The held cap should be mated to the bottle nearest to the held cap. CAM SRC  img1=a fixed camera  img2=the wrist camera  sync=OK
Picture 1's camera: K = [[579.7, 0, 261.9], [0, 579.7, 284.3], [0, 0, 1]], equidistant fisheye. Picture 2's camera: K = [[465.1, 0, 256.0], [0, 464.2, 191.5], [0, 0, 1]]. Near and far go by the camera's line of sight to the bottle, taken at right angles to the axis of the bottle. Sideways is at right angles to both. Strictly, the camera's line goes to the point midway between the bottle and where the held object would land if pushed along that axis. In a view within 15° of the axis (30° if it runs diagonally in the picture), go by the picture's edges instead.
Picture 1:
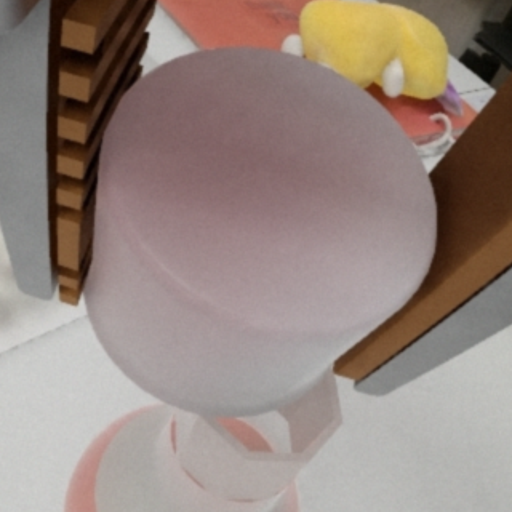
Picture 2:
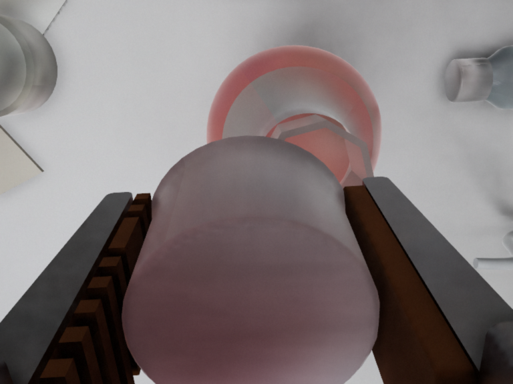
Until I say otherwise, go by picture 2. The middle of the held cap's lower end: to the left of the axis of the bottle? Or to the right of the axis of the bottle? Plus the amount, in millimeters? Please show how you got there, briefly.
Leading end at [249, 231], bottle at [317, 179]
Gap along the axis ≈ 24.5 mm
Pushed straight on, it lands at [251, 195]
Its miss has a component of 65.1 px to the left
Scale that way ≈ 4.83 px/mm
Offset = 65.1 / 4.83 = 13.5 mm
Answer: Left, 13.5 mm
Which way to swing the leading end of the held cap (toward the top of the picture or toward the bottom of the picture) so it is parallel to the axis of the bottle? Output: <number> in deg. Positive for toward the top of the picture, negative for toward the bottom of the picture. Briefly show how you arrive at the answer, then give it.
Leading end at [249, 231]
20 mm back along its center line: [251, 318]
If it were straight, that would be at [246, 285]
The difference has a component of 35.7 px toward the bottom of the picture
At about 7.91 px/mm, that's 35.7 / 7.91 = 4.5 mm
Its rear end leans asin(4.5 / 20) = 13° that way, so its leading end points toward the top of the picture
Answer: -13
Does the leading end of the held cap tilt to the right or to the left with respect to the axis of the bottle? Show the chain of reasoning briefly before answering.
Leading end at [249, 231]
20 mm back along its center line: [251, 318]
If it were straight, that would be at [246, 285]
The difference has a component of 4.8 px to the right
At about 8.6 px/mm, that's 4.8 / 8.6 = 0.6 mm
Its rear end leans asin(0.6 / 20) = 2° that way, so its leading end points to the left
Answer: Left
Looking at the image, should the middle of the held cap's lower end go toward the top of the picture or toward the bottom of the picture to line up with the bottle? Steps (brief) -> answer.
Leading end at [249, 231], bottle at [317, 179]
Gap along the axis ≈ 24.5 mm
Pushed straight on, it lands at [251, 195]
Its miss has a component of 15.9 px toward the bottom of the picture
Scale that way ≈ 4.71 px/mm
Offset = 15.9 / 4.71 = 3.4 mm
Answer: Up
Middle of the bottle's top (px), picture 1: [271, 391]
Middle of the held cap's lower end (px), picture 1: [222, 280]
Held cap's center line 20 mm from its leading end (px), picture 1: [276, 180]
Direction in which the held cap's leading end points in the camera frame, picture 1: [-0.28, 0.42, 0.86]
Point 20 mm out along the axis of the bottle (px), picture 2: [332, 203]
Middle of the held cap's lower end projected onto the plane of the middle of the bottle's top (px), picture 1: [181, 382]
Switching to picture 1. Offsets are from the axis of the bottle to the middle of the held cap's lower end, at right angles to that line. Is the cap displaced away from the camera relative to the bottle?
No
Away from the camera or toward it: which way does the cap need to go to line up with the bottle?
away
